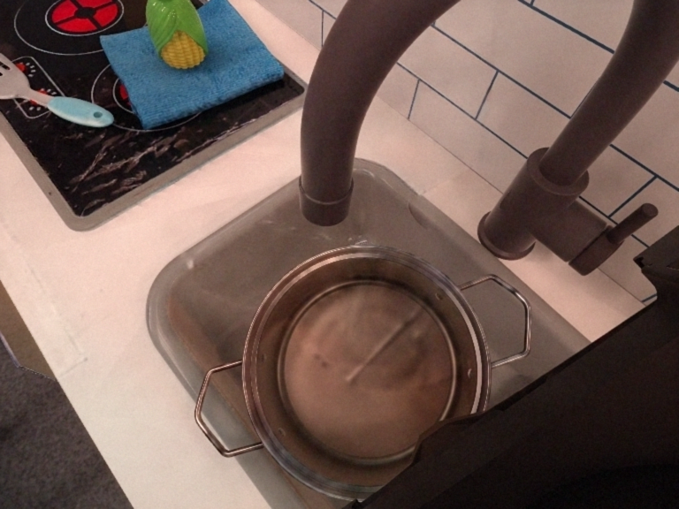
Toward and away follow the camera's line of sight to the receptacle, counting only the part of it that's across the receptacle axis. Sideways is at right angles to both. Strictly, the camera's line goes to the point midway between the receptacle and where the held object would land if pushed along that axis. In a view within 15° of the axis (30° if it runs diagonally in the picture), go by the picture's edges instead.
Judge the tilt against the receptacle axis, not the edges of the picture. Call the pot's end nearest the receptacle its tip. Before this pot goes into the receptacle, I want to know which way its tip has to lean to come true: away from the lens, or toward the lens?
Toward the lens
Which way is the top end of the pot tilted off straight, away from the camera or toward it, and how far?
Toward the camera, 13 degrees
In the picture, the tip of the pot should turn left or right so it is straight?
left
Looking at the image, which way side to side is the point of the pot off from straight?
Right
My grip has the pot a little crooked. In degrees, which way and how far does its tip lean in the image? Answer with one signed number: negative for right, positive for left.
-3°
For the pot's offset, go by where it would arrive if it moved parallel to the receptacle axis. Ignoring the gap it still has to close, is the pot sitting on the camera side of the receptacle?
Yes
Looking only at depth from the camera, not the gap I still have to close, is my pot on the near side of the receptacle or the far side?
It's on the near side.
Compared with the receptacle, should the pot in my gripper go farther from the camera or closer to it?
It should go farther from the camera.
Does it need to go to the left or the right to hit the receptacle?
right
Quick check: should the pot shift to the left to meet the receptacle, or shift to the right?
It should shift to the right.
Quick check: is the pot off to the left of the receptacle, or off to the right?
It's off to the left.
